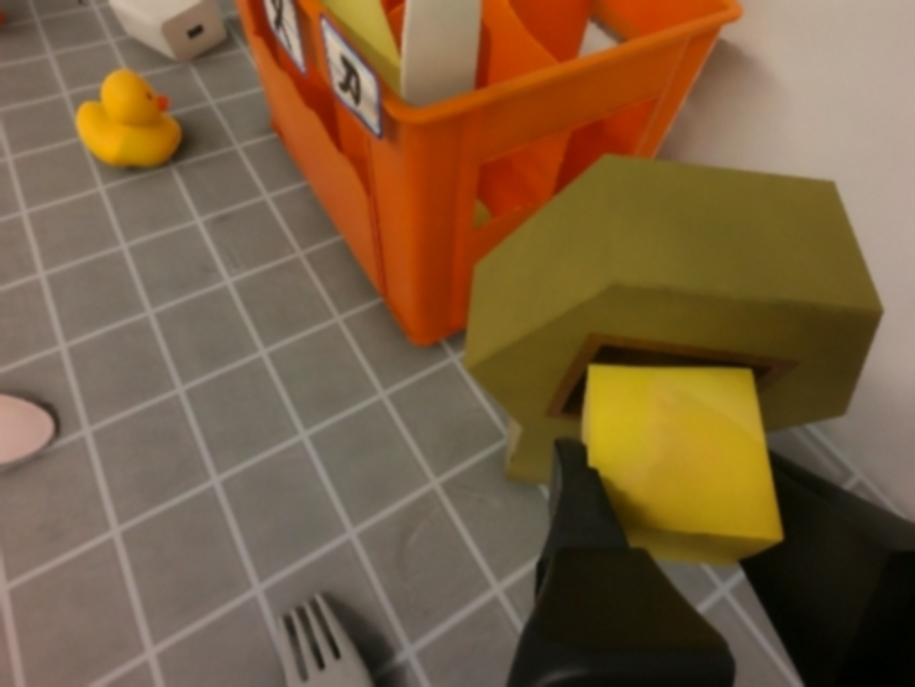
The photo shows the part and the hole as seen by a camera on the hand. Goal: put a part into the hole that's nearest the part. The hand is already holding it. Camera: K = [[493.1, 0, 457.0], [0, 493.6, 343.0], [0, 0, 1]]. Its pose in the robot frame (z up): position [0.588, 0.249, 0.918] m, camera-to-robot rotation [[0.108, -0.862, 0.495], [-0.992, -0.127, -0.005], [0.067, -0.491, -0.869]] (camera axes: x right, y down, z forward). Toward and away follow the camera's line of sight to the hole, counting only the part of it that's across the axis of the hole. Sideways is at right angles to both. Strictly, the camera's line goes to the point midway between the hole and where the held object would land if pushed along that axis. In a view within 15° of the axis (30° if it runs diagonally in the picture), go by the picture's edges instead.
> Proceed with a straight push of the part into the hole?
No. Turn the part 12° clockwise, as seen from its rear end. Shift the part 2.3 mm away from the camera. Then slide it straight in.
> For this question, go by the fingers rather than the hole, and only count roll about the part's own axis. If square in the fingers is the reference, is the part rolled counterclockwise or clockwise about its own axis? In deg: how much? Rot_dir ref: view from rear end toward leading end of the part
Counterclockwise, 10°
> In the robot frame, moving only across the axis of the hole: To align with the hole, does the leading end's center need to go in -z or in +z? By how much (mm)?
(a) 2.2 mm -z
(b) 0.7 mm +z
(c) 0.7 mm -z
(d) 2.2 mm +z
a
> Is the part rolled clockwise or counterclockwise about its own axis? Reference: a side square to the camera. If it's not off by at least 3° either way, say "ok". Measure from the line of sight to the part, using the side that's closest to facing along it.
Clockwise
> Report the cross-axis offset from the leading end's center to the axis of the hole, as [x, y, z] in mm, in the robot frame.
[0.0, -0.9, -2.2]
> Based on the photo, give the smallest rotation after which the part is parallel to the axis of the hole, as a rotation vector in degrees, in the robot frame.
[0, -1, 0]
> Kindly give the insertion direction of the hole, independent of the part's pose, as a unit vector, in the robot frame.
[1.00, 0.00, 0.00]
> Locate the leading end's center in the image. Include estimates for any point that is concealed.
(655, 398)
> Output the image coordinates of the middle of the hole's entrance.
(653, 393)
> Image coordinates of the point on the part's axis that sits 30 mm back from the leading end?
(668, 524)
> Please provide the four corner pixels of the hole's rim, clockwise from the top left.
(601, 344), (781, 366), (692, 430), (557, 413)
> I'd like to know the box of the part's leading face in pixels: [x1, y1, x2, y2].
[579, 362, 756, 428]
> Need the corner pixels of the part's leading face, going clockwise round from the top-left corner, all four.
(588, 362), (756, 365), (710, 428), (579, 422)
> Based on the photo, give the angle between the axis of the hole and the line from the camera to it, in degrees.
65°
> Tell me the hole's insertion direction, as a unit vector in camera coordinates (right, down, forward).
[0.11, -0.86, 0.50]
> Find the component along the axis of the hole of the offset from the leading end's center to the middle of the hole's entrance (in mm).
2.5 mm
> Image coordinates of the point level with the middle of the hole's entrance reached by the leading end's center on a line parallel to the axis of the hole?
(654, 389)
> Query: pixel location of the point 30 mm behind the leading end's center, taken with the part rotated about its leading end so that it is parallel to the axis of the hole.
(667, 524)
